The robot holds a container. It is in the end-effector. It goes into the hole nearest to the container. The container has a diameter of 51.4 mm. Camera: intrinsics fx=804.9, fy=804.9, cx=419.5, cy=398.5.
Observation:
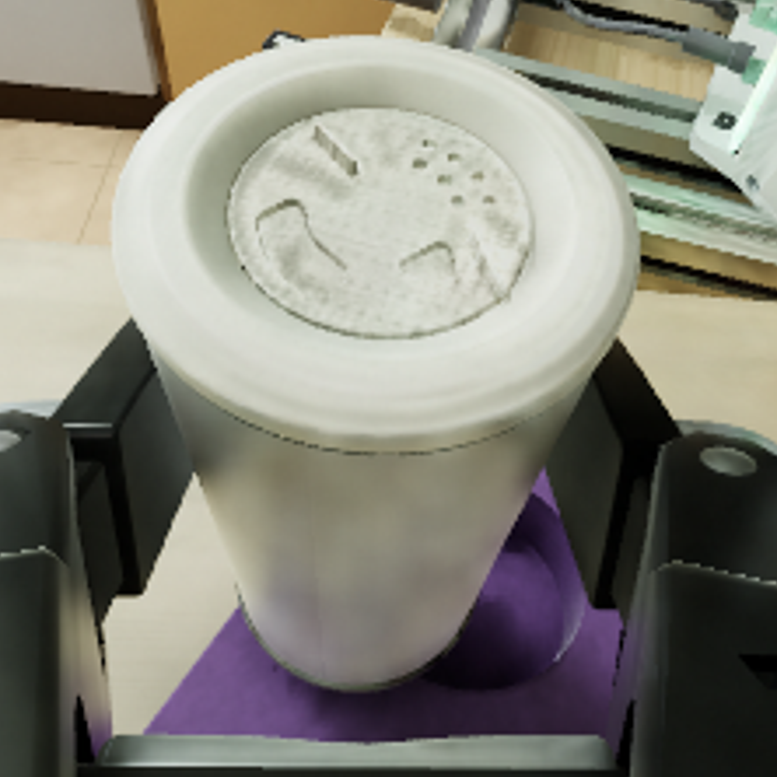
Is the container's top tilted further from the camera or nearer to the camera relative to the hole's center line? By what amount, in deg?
7° nearer
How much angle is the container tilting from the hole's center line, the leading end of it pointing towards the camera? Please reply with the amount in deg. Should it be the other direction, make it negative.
-7
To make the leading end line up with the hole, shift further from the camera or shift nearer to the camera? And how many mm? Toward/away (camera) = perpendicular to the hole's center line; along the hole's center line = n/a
6.8 mm further
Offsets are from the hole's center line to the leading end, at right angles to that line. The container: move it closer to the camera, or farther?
Farther
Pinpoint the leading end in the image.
(359, 565)
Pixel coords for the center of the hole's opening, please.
(469, 570)
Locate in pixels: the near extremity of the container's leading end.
(328, 689)
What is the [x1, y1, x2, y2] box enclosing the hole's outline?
[350, 468, 585, 691]
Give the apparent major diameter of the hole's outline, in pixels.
239
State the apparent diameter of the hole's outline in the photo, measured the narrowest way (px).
216
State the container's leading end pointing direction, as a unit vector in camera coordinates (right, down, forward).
[-0.09, 0.50, 0.86]
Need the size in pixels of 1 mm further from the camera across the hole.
4.2
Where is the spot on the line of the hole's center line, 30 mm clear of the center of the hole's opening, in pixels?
(492, 504)
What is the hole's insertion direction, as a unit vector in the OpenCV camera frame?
[-0.10, 0.59, 0.80]
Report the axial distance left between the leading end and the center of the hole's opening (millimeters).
4.6
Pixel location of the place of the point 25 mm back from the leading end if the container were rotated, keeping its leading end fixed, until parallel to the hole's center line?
(364, 508)
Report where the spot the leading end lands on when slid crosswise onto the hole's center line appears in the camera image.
(472, 561)
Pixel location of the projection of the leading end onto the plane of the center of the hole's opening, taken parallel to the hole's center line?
(358, 574)
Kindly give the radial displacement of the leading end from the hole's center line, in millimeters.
24.4
